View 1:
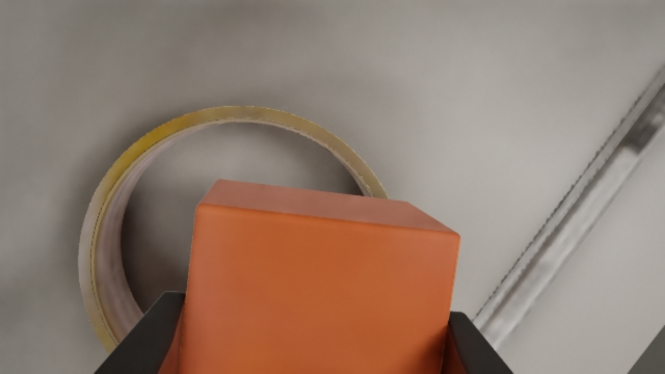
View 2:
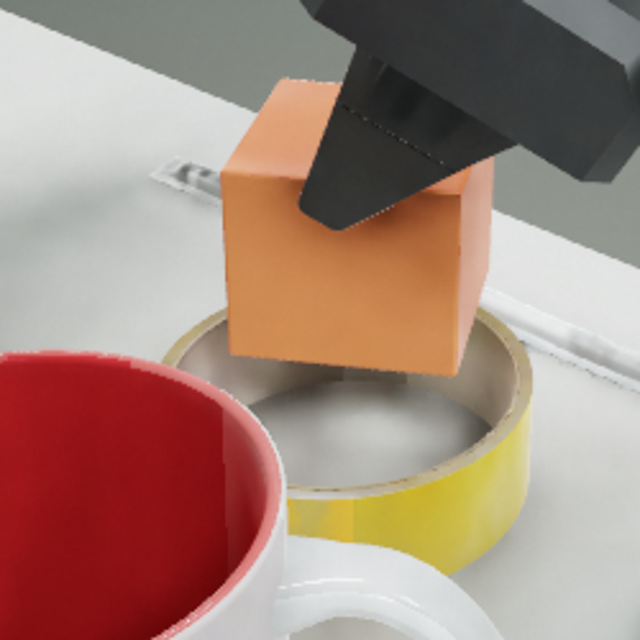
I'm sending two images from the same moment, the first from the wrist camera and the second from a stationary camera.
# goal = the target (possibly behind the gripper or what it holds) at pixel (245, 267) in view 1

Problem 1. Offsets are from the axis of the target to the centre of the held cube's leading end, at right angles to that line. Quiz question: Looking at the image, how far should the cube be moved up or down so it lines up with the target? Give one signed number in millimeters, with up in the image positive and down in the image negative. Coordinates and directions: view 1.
+3.6 mm

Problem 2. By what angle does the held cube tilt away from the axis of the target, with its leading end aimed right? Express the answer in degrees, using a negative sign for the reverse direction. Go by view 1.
-1

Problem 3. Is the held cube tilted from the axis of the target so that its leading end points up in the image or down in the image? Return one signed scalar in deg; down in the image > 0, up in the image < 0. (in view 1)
0

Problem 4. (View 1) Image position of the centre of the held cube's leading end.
(301, 288)

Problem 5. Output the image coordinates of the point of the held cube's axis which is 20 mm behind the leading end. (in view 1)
(306, 311)

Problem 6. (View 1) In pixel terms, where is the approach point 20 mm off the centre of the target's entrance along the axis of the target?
(241, 286)

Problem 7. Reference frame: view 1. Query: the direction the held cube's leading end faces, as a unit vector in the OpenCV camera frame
[-0.10, -0.11, 0.99]

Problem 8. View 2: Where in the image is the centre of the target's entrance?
(345, 379)

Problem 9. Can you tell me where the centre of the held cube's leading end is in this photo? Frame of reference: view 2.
(366, 310)

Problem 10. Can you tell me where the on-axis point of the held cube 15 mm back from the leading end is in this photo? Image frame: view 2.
(366, 256)

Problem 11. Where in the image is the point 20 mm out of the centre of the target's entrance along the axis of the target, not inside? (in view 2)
(344, 308)

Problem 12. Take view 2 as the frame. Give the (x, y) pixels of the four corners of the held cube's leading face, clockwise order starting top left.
(285, 248), (490, 268), (456, 379), (227, 356)

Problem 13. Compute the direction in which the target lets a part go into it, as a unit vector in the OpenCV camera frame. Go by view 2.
[-0.09, 0.87, 0.48]

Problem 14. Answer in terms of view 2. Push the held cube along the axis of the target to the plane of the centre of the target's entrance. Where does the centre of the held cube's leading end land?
(366, 344)

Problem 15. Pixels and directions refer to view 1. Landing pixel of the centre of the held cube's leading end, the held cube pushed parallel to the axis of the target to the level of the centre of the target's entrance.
(300, 279)

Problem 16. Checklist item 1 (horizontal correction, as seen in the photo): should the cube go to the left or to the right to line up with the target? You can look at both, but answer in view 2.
Left

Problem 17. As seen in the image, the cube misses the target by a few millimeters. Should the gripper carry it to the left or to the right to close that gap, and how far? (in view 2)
To the left, 4.9 mm
